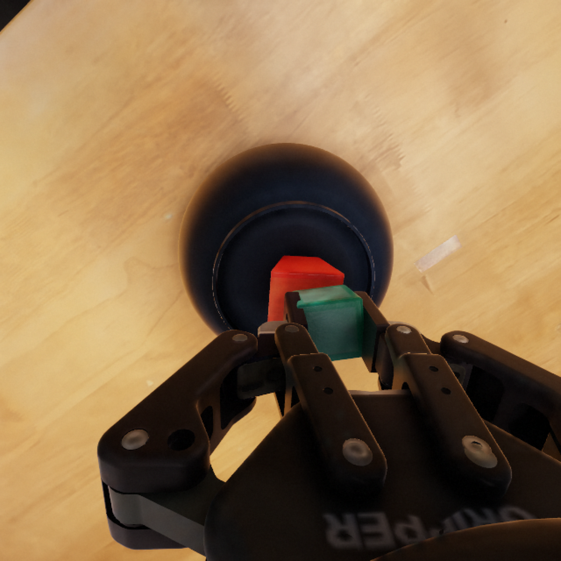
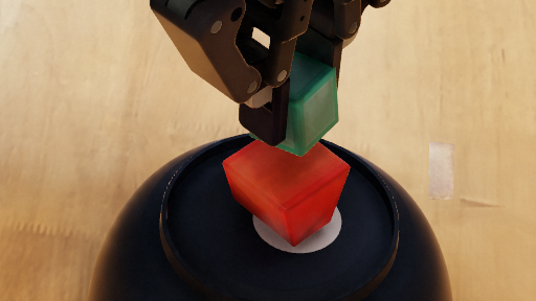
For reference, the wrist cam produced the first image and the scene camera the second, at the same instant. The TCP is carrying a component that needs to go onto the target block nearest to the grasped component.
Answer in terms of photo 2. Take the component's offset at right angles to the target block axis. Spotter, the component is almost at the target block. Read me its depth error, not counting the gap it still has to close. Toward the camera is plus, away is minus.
-6 mm

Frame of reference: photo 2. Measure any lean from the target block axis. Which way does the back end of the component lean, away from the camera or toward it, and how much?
Away from the camera, 6 degrees.

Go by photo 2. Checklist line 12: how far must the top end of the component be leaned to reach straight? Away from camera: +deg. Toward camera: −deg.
-6°

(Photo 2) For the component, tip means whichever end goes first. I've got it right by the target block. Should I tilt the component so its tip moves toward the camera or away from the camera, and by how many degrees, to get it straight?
Tip away from the camera, 6°

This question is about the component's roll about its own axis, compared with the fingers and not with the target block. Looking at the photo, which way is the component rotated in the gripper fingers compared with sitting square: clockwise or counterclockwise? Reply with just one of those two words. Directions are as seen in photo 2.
counterclockwise

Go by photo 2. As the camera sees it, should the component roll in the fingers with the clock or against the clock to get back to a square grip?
with the clock

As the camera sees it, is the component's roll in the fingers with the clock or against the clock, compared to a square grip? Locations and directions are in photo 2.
against the clock

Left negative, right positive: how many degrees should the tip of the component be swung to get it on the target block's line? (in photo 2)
-9°

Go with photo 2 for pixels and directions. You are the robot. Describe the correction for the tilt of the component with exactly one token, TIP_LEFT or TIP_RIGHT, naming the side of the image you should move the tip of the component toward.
TIP_LEFT

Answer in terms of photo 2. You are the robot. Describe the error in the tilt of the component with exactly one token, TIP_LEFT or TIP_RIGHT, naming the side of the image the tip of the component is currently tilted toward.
TIP_RIGHT

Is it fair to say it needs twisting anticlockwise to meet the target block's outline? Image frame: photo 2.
No

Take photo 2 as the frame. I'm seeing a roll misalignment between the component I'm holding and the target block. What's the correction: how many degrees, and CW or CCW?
10° CW

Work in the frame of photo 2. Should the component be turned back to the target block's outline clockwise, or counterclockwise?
clockwise

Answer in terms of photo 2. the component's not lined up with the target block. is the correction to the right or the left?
to the left

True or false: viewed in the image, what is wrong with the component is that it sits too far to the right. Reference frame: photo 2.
True
